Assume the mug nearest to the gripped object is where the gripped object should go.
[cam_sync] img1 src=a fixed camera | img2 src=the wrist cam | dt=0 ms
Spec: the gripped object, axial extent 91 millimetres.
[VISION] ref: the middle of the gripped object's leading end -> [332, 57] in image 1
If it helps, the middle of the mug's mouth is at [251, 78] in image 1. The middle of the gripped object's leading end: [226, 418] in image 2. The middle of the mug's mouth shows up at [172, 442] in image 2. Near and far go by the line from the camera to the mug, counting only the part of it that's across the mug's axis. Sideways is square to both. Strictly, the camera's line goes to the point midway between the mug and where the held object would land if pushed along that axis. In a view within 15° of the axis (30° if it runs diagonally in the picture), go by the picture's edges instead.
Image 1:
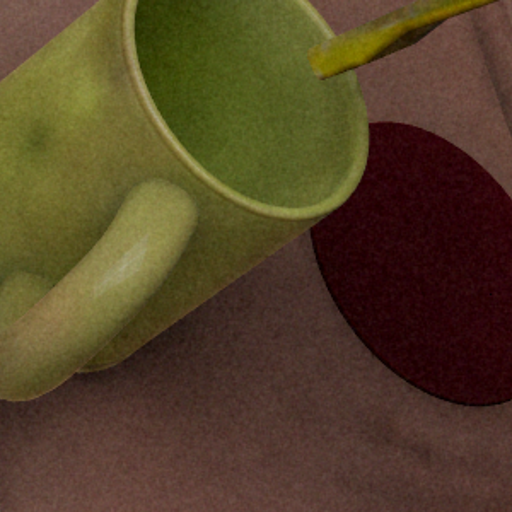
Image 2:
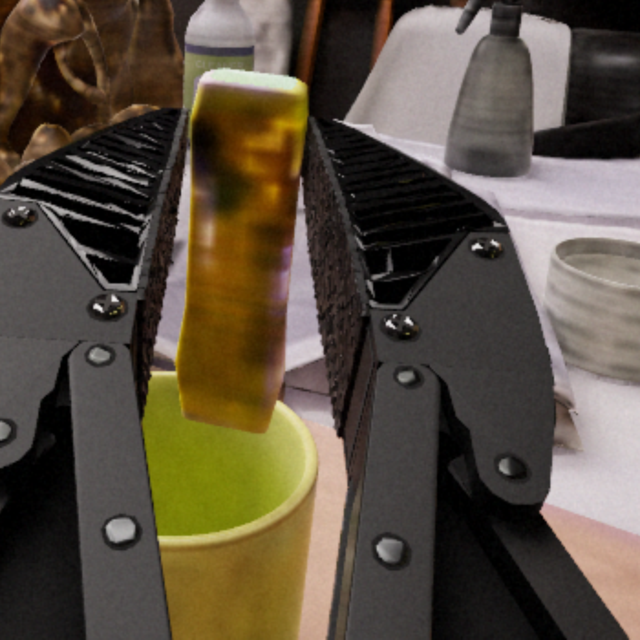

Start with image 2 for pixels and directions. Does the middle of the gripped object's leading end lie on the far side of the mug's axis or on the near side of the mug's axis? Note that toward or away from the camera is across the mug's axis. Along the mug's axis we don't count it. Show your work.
Image 2: leading end at [226, 418], mug at [172, 442]
Image 1: leading end at [332, 57], mug at [251, 78]
Let g be the gap along the axis, d the offset away from image 2's camera, and s the offset to the right in image 2
s ≈ 13.9 mm
In image 2 it looks 6.2 mm out along the axis: 0.83 g + 0.56 d - 0.02 s = 6.2
In image 1 it looks 8.2 mm across the axis (down is positive): -1.0 d - 0.04 s = 8.2
Solving: g = 13.7 mm, d = -8.8 mm
=> near side
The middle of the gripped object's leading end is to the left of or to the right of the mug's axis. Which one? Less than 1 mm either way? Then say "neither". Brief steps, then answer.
Leading end at [226, 418], mug at [172, 442]
Gap along the axis ≈ 13.7 mm
Pushed straight in, it lands at [223, 464]
Its miss has a component of 52.5 px right
Scale that way ≈ 3.78 px/mm
Offset = 52.5 / 3.78 = 13.9 mm
=> right
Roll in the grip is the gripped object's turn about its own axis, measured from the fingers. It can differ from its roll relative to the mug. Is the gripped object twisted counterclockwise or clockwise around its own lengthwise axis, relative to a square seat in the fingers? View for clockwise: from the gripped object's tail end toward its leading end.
clockwise
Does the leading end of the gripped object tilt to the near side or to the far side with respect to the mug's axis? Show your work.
If it were straight, the gripped object would be seen about 58° from end-on
It's seen about 45° from end-on
Its tail end leans 58 - 45 = 13° to the near side, so its leading end points to the far side
=> far side
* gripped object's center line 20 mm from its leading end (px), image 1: [391, 33]
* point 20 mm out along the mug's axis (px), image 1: [300, 41]
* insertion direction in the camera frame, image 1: [-0.61, 0.43, 0.66]
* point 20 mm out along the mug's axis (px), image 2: [174, 376]
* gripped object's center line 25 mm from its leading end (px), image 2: [231, 341]
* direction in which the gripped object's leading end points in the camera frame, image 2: [-0.04, 0.86, 0.51]
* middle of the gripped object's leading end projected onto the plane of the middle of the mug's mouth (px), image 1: [298, 82]
